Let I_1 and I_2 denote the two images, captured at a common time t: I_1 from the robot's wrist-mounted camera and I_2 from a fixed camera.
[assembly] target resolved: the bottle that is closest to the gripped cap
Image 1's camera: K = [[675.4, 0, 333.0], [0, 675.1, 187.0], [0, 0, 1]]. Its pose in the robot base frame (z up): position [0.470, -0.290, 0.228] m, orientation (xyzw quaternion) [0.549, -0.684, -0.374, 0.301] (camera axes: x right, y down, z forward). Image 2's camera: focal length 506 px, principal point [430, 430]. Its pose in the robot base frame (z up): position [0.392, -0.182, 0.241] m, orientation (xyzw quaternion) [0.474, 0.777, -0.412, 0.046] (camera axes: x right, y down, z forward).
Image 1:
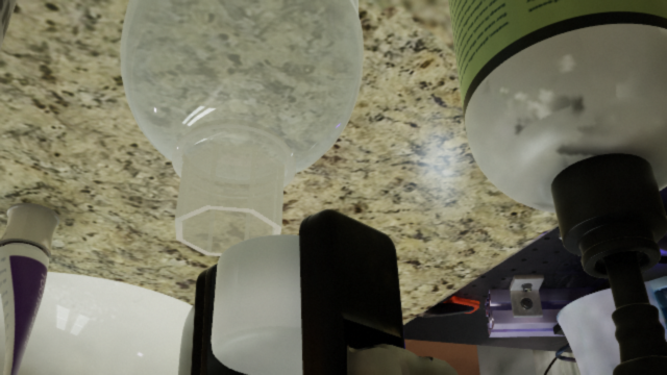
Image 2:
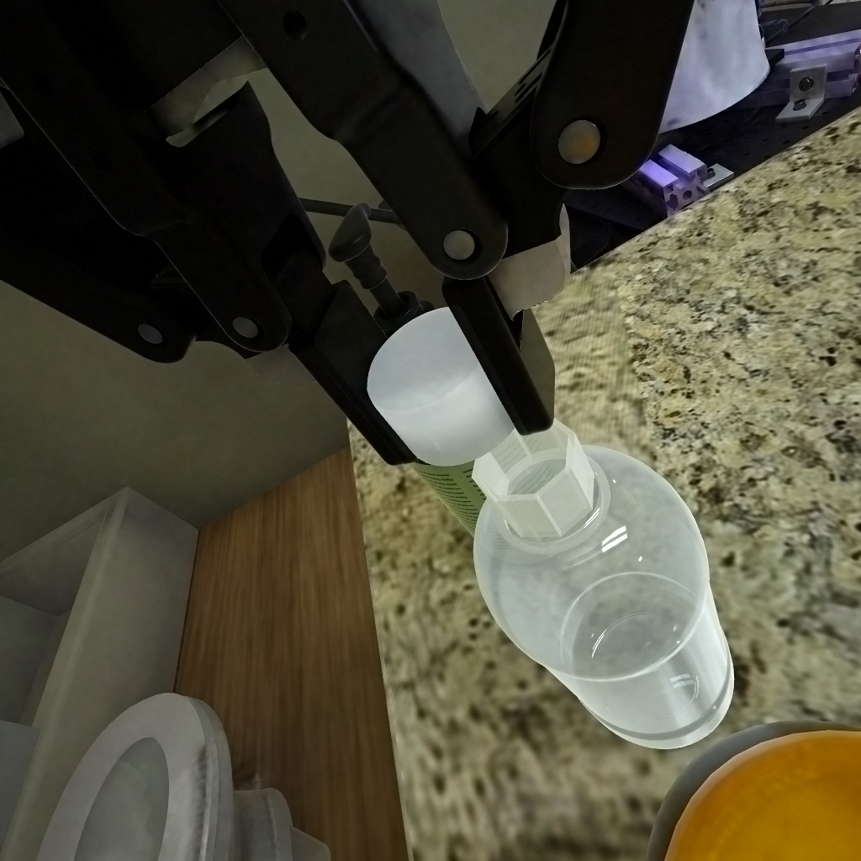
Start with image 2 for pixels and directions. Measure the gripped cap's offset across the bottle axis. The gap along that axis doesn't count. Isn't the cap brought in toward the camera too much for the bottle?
No

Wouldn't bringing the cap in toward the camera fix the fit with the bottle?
Yes

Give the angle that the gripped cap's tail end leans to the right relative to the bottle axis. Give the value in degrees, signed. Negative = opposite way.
0
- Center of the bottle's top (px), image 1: [227, 233]
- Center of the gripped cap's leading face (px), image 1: [288, 268]
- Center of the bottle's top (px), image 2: [522, 455]
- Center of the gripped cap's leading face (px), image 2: [464, 411]
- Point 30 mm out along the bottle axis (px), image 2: [462, 358]
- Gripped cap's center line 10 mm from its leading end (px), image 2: [443, 382]
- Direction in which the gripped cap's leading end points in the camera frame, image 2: [0.47, 0.59, 0.66]
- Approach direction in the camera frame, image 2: [0.46, 0.60, 0.66]
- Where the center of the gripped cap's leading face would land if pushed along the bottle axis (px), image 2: [479, 434]
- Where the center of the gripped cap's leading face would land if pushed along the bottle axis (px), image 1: [290, 231]

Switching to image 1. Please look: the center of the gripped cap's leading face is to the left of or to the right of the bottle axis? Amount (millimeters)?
13.2 mm right
